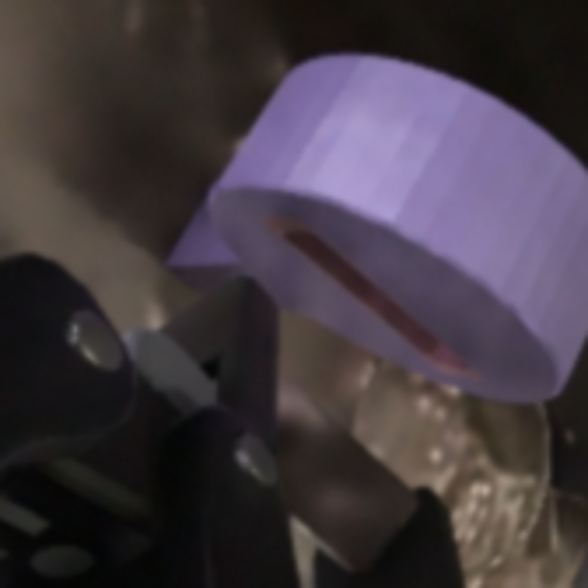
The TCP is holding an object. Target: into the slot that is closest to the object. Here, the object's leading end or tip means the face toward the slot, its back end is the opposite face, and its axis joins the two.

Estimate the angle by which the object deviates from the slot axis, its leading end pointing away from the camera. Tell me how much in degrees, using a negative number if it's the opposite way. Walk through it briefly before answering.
If it were straight, the object would be seen about 81° from end-on
It's seen about 77° from end-on
Its back end leans 81 - 77 = 4° nearer to the camera, so its leading end points further from the camera
Answer: +4
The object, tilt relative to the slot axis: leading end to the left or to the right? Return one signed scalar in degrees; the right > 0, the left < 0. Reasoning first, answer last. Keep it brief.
Leading end at [319, 413]
10 mm back along its center line: [274, 465]
If it were straight, that would be at [285, 474]
The difference has a component of 13.6 px to the left
At about 7.06 px/mm, that's 13.6 / 7.06 = 1.9 mm
Its back end leans asin(1.9 / 10) = 11° that way, so its leading end points to the right
Answer: +11
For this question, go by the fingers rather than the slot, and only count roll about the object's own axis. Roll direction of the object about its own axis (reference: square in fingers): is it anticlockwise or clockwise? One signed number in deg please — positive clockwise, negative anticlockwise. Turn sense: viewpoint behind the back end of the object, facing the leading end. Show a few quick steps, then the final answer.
Across its leading end, its midline runs from [218, 325] to [416, 499]
Square in the fingers, that would run from [234, 321] to [392, 493]
So it's rolled about 25° anticlockwise
Answer: -25
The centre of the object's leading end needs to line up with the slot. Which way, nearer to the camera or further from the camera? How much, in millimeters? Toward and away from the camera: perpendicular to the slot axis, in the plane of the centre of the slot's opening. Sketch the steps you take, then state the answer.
Leading end at [319, 413], slot at [379, 303]
Gap along the axis ≈ 21.3 mm
Pushed straight in, it lands at [387, 289]
Its miss has a component of 16.6 px nearer to the camera
Scale that way ≈ 1.95 px/mm
Offset = 16.6 / 1.95 = 8.5 mm
Answer: 8.5 mm further
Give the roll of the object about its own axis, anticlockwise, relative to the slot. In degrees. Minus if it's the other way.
+28
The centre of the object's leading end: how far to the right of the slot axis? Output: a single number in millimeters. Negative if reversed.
0.0
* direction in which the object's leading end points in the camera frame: [0.64, -0.75, 0.14]
